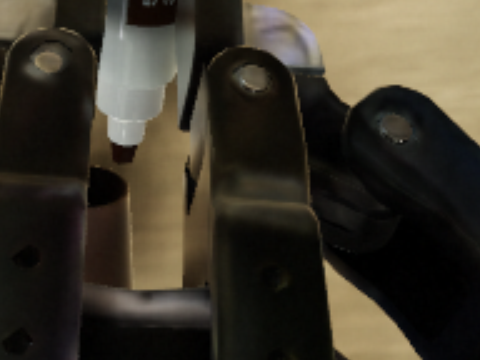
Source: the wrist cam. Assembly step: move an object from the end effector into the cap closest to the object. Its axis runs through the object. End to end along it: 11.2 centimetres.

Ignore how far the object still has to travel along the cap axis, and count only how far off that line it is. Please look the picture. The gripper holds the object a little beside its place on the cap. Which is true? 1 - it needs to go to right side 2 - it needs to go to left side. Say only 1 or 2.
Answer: 2
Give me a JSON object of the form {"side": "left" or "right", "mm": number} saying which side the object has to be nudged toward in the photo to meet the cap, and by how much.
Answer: {"side": "left", "mm": 6.5}
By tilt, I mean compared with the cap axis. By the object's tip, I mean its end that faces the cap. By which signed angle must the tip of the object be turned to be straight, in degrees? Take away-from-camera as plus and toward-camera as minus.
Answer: -2°
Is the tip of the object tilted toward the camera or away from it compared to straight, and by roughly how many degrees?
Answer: Away from the camera, 2°
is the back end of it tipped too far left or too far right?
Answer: right
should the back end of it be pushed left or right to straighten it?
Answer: left
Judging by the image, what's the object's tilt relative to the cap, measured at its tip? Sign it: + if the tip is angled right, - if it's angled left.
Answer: -3°
